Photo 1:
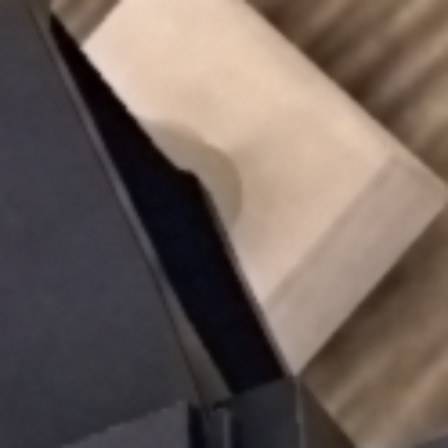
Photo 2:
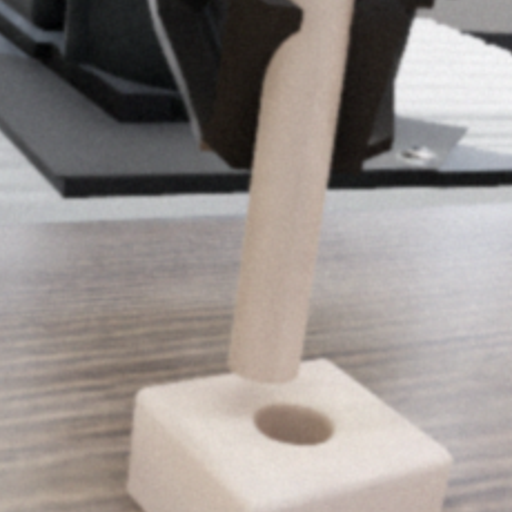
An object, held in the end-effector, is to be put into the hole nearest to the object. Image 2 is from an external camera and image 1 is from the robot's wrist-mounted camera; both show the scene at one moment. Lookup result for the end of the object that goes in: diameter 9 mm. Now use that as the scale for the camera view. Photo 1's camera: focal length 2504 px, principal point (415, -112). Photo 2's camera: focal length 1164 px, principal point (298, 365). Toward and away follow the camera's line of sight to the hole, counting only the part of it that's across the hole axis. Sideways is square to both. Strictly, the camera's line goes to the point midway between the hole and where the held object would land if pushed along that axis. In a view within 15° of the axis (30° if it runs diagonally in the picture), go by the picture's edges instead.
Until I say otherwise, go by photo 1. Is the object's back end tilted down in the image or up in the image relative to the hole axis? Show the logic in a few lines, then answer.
Leading end at (191, 198)
10 mm back along its center line: (139, 179)
If it were straight, that would be at (137, 169)
The difference has a component of 8.5 px down in the image
At about 13.42 px/mm, that's 8.5 / 13.42 = 0.6 mm
Its back end leans asin(0.6 / 10) = 3° that way, so its leading end points up in the image
Answer: Down

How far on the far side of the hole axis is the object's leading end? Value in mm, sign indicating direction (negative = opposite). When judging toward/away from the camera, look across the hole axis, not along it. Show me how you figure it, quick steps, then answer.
Photo 1: leading end at (191, 198), hole at (155, 180)
Photo 2: leading end at (263, 369), hole at (294, 421)
Let g be the gap along the axis, d the offset away from photo 1's camera, and s the offset downward in photo 1
s ≈ -0.1 mm
In photo 1 it looks -3.2 mm out along the axis: 0.47 g + 0.88 d = -3.2
In photo 2 it looks 5.8 mm out along the axis: 0.88 g - 0.29 d + 0.38 s = 5.8
Solving: g = 4.6 mm, d = -6.1 mm
Answer: -6.1
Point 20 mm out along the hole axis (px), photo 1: (43, 119)
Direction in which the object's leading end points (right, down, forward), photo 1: [0.31, 0.25, 0.92]
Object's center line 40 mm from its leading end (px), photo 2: (311, 42)
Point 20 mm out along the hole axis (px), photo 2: (318, 272)
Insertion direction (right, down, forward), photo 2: [-0.14, 0.89, 0.44]
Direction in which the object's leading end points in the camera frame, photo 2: [-0.15, 0.92, 0.36]
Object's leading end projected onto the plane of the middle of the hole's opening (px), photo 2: (258, 401)
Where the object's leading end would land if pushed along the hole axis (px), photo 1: (214, 210)
